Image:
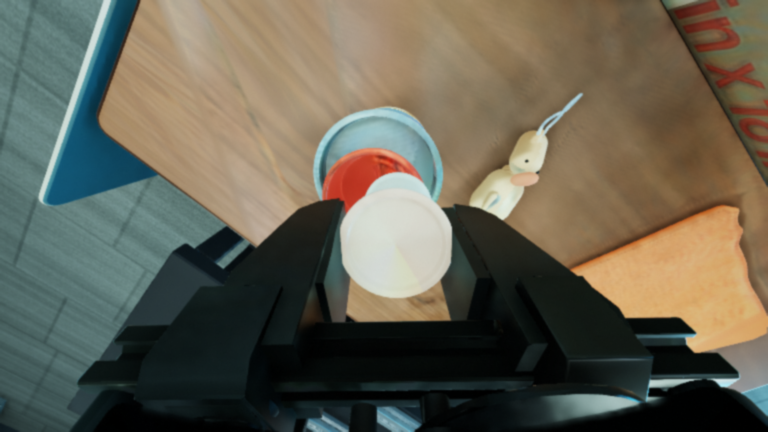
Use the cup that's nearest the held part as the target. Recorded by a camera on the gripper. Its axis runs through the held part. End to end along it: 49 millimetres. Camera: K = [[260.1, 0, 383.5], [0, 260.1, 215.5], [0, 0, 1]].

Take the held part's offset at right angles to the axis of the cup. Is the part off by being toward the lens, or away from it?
Toward the lens, 2.2 mm.
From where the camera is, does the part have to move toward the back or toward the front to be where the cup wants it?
back
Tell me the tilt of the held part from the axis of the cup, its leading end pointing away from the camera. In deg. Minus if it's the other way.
10
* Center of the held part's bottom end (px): (397, 206)
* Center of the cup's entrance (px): (373, 202)
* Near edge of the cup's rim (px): (382, 155)
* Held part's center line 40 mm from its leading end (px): (395, 235)
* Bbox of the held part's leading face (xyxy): [364, 172, 431, 238]
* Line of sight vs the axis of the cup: 22°
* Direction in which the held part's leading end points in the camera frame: [0.06, -0.24, 0.97]
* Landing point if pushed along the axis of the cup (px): (397, 202)
